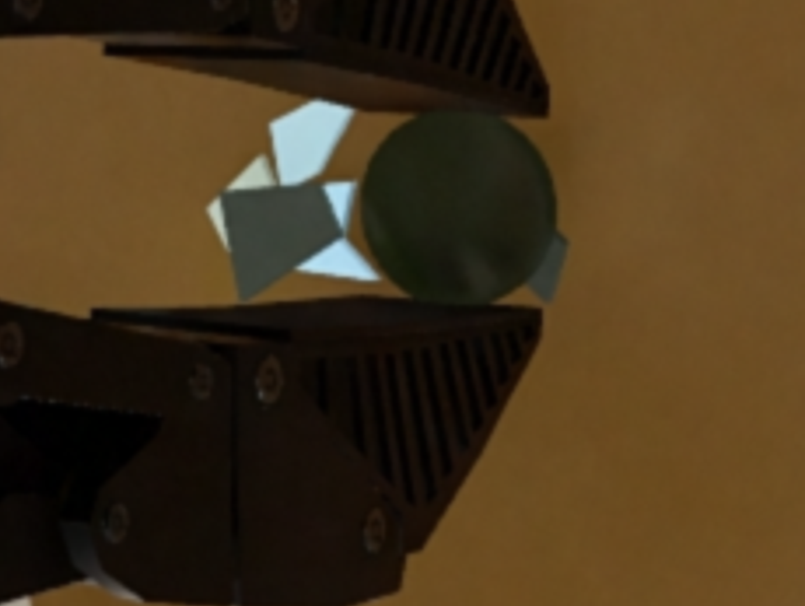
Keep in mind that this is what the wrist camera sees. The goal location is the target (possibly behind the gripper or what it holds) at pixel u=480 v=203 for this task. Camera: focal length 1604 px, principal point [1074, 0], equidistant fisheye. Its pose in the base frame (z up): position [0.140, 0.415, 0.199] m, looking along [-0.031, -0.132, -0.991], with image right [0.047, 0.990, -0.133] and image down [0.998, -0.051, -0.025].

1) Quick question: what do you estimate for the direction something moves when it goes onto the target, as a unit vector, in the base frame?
[0.00, 0.00, -1.00]
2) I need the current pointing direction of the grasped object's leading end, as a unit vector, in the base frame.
[-0.01, -0.19, -0.98]
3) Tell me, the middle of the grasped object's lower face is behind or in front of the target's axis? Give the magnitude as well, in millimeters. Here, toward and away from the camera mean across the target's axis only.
0.4 mm in front
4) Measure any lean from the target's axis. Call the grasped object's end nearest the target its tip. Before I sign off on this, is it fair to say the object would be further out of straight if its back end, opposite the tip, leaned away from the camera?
No
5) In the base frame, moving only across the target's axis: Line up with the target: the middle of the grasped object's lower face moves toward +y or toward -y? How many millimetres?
0.4 mm -y
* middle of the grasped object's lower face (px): [465, 206]
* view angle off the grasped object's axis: 19°
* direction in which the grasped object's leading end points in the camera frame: [-0.06, 0.03, 1.00]
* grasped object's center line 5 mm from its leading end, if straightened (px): [447, 209]
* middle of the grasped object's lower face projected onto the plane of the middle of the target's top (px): [483, 202]
